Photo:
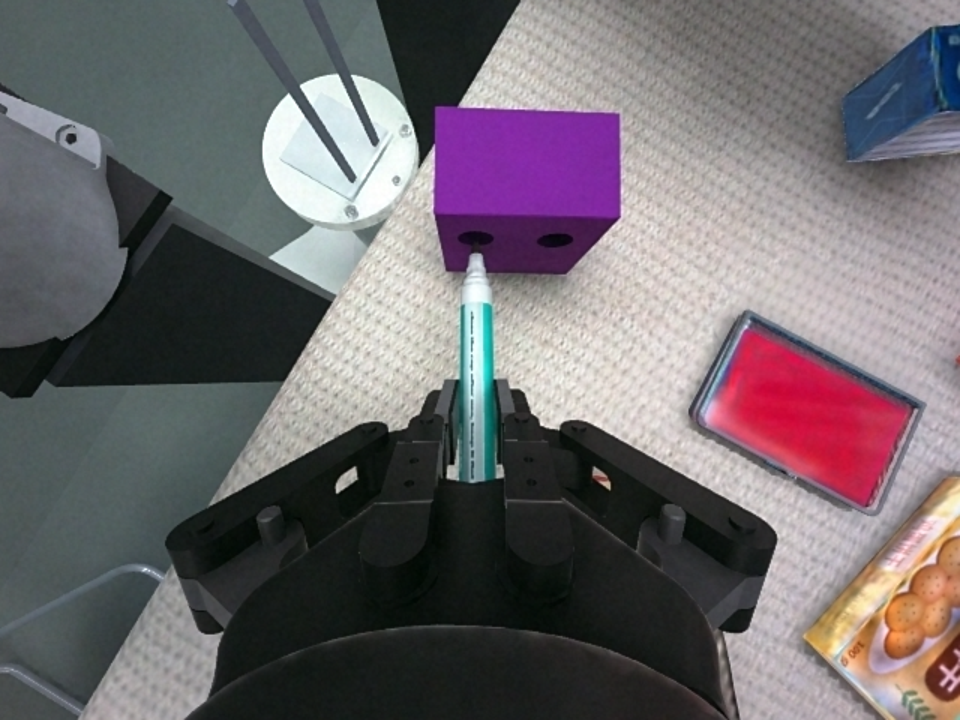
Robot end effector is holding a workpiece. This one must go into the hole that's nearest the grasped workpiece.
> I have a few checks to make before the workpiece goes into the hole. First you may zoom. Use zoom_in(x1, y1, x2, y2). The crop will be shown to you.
zoom_in(410, 180, 570, 340)
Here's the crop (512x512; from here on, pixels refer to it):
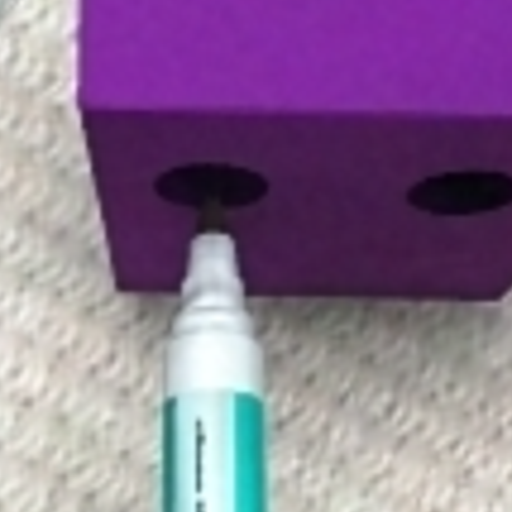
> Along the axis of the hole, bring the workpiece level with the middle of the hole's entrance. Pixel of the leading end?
(212, 191)
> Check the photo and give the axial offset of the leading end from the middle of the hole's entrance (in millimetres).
1.7 mm
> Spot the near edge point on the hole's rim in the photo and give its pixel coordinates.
(212, 163)
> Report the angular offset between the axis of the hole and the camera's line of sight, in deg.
68.2 degrees
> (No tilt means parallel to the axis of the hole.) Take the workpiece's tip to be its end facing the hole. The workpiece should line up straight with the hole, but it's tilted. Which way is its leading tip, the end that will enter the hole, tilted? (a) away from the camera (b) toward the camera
a
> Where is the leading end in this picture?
(212, 201)
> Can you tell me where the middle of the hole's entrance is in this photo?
(211, 187)
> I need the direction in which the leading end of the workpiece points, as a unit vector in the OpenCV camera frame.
[-0.01, -0.97, 0.24]
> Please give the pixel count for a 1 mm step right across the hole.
6.2
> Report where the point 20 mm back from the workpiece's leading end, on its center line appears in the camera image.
(213, 313)
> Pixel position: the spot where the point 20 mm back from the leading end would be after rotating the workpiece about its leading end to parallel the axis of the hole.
(210, 322)
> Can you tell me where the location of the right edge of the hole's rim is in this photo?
(270, 188)
